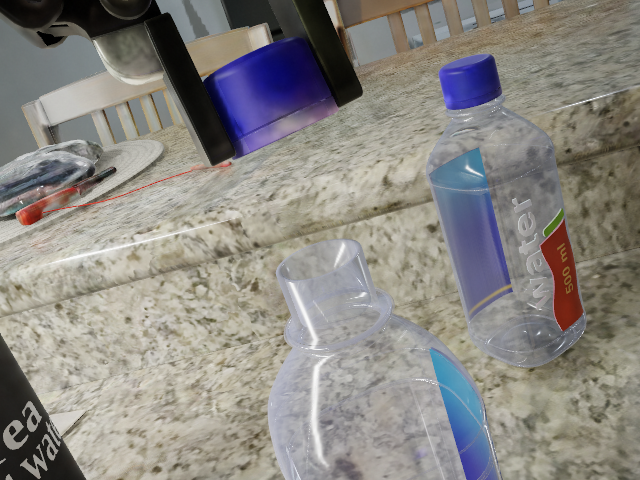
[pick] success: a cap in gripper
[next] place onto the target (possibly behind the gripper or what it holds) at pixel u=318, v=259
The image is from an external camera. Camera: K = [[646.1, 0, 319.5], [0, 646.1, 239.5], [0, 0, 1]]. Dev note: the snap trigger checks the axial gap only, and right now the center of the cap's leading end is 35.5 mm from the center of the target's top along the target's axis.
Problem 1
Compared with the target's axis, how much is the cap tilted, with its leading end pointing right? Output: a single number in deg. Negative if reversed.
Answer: +6
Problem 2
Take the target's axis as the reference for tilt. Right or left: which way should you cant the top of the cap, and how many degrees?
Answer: Right, 6 degrees
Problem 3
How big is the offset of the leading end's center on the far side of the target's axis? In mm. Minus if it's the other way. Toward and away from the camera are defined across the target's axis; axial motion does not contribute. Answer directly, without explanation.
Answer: +1.7
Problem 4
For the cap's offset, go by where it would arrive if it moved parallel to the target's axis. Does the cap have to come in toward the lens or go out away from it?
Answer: in
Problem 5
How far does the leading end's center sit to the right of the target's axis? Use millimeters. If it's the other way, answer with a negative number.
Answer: +2.9
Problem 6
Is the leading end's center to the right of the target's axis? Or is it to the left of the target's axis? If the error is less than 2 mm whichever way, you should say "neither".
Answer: Right
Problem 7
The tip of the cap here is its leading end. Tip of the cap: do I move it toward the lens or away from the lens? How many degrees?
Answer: Away from the lens, 11°
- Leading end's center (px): (286, 135)
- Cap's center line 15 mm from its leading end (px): (261, 82)
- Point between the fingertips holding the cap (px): (283, 132)
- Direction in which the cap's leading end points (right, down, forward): [0.42, 0.89, 0.18]
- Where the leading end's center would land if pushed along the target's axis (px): (327, 253)
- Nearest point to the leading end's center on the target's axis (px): (276, 140)
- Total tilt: 12 degrees
